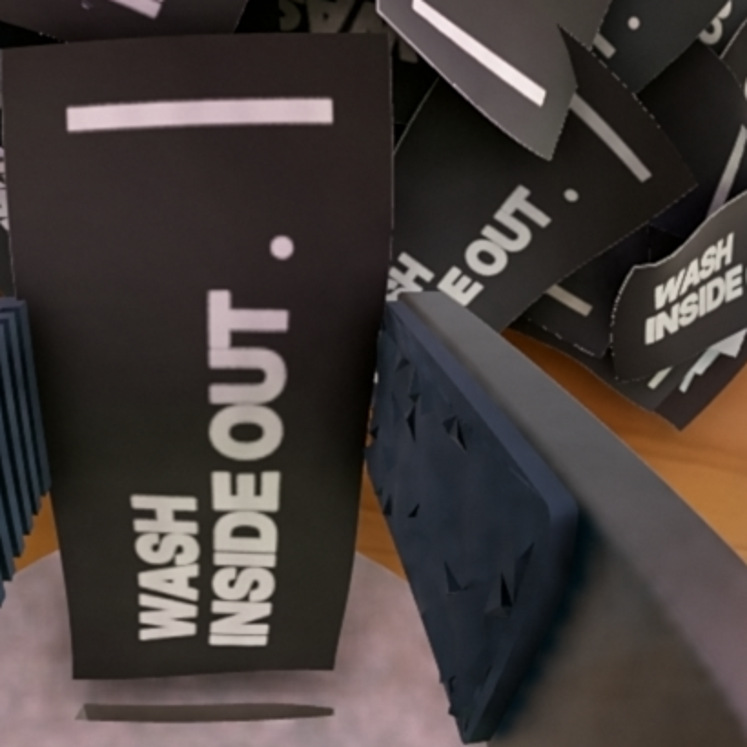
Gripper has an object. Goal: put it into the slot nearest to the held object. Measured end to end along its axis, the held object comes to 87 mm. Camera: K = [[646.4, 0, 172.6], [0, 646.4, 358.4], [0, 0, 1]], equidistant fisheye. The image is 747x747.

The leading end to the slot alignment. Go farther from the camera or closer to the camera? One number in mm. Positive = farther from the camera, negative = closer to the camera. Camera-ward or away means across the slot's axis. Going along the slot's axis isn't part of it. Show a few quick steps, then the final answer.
Leading end at [203, 678], slot at [205, 713]
Gap along the axis ≈ 6.9 mm
Pushed straight in, it lands at [203, 701]
Its miss has a component of 11.9 px farther from the camera
Scale that way ≈ 5.14 px/mm
Offset = 11.9 / 5.14 = 2.3 mm
So: -2.3

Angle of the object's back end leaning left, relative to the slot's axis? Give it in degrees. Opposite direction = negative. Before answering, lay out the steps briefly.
Leading end at [203, 678]
50 mm back along its center line: [199, 375]
If it were straight, that would be at [207, 399]
The difference has a component of 8.7 px left
At about 9.3 px/mm, that's 8.7 / 9.3 = 0.9 mm
Its back end leans asin(0.9 / 50) = 1° that way, so its leading end points right
So: 1

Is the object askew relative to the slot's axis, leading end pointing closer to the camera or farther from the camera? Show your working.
Leading end at [203, 678]
50 mm back along its center line: [199, 375]
If it were straight, that would be at [207, 399]
The difference has a component of 26.9 px farther from the camera
At about 4.69 px/mm, that's 26.9 / 4.69 = 5.7 mm
Its back end leans asin(5.7 / 50) = 7° that way, so its leading end points closer to the camera
So: Closer
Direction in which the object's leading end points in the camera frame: [0.03, 0.93, 0.36]
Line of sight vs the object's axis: 41 degrees
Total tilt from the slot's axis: 7 degrees
